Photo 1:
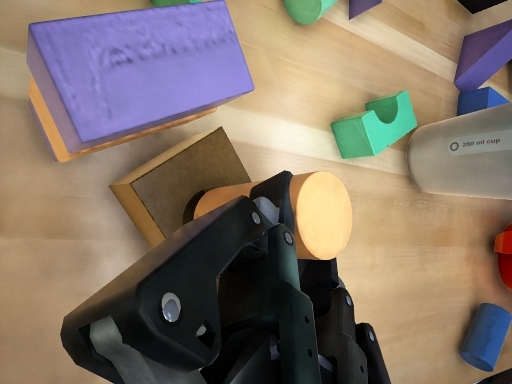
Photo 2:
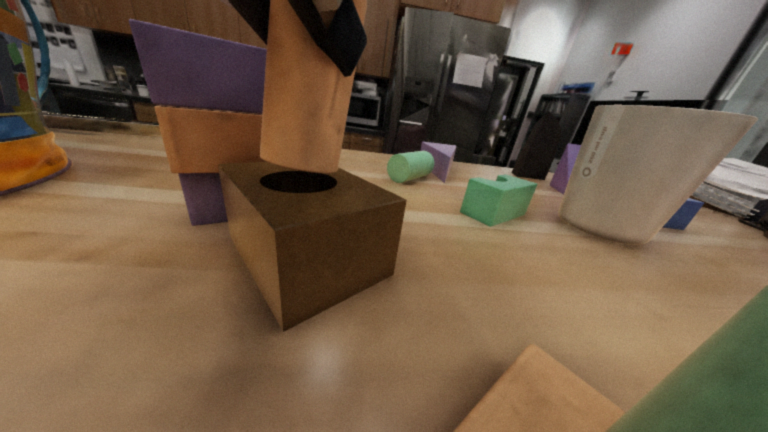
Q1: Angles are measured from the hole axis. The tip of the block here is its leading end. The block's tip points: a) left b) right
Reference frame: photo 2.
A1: a

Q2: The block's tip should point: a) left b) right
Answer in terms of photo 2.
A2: b

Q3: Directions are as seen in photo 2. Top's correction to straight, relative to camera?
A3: 3° toward the camera.

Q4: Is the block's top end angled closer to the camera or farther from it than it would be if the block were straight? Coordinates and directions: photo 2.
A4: It's angled farther from the camera.

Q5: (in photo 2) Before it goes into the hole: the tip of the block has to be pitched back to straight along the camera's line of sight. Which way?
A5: Away from the lens
